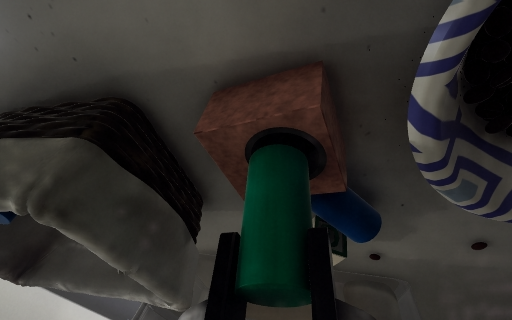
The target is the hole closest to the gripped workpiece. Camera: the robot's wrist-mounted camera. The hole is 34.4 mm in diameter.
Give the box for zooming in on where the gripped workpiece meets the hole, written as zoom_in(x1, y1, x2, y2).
zoom_in(120, 40, 400, 320)
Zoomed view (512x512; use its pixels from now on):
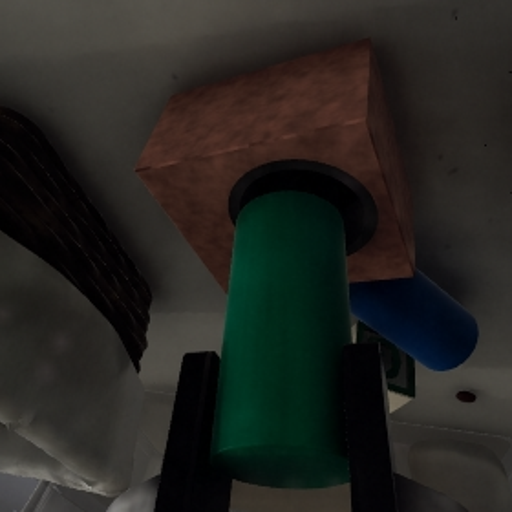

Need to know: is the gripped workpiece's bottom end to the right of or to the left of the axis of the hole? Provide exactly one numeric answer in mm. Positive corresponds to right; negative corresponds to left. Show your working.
Leading end at (289, 227), hole at (301, 216)
Gap along the axis ≈ 4.3 mm
Pushed straight in, it lands at (291, 215)
Its miss has a component of 9.6 px left
Scale that way ≈ 3.67 px/mm
Offset = 9.6 / 3.67 = 2.6 mm
Answer: -2.6

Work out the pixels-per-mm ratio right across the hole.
3.7

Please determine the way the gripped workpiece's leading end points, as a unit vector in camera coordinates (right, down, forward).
[0.07, -0.75, 0.66]

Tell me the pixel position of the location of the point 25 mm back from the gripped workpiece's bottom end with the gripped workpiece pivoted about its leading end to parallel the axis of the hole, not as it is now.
(275, 306)
